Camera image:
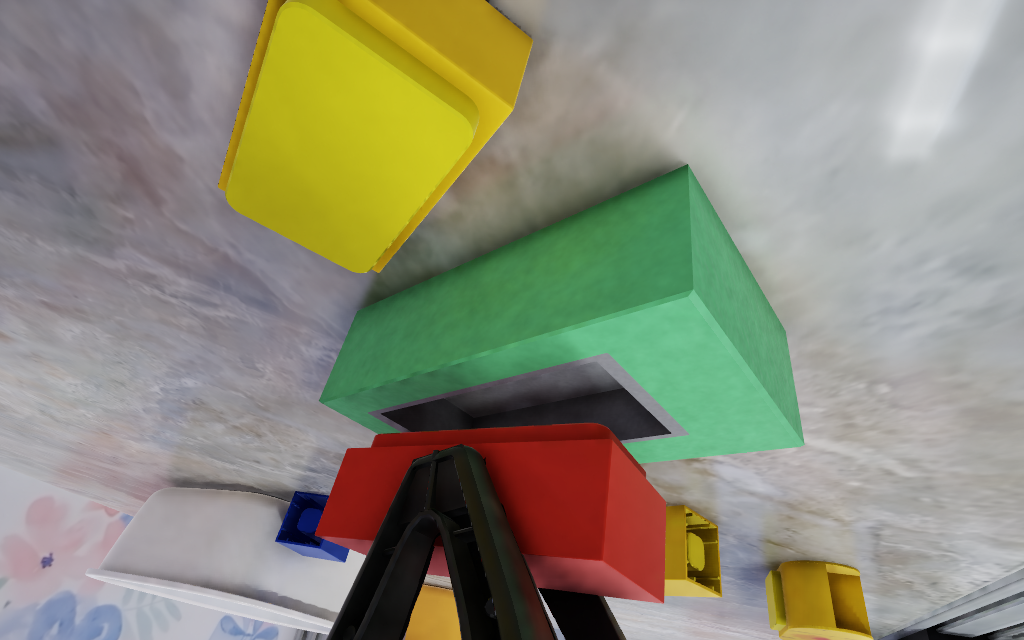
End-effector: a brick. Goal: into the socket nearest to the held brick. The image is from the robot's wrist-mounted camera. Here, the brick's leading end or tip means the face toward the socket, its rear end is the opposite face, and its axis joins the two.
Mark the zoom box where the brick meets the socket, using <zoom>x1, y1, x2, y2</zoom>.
<zoom>250, 90, 800, 640</zoom>
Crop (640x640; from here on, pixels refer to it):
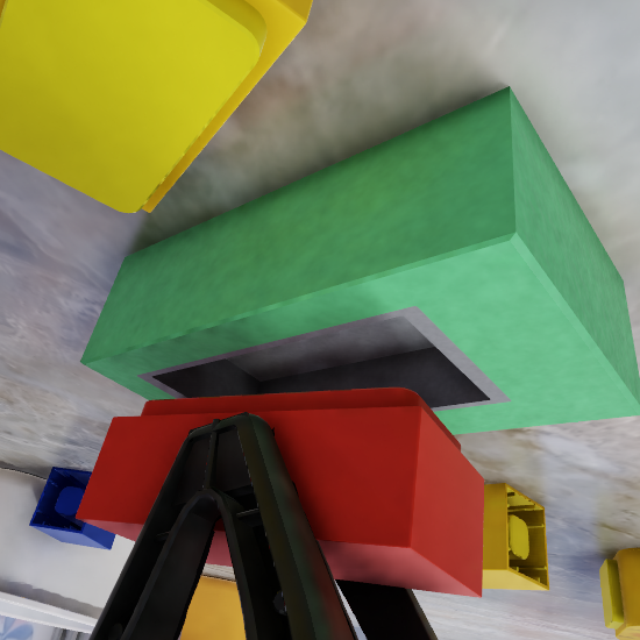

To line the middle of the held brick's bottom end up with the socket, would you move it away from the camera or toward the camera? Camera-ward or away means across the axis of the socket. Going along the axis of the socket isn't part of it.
Away

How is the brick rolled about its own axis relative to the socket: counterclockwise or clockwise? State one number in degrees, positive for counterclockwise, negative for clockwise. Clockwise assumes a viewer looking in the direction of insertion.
-9

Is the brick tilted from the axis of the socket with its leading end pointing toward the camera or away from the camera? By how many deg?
Toward, 1°

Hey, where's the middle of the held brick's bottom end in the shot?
[294, 422]

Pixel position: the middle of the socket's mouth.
[308, 387]

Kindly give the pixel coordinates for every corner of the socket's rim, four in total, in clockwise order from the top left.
[151, 376], [403, 315], [491, 399], [248, 432]

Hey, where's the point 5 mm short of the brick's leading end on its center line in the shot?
[289, 448]

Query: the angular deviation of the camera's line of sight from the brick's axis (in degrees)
71°

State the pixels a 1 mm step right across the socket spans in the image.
4.8

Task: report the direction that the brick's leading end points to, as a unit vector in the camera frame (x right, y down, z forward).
[0.18, -0.81, 0.56]

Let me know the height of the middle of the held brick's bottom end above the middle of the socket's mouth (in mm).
9.7 mm

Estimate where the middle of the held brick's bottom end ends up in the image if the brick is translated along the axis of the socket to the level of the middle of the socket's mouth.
[302, 377]

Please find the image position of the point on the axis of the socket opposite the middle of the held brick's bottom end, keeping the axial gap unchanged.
[300, 431]
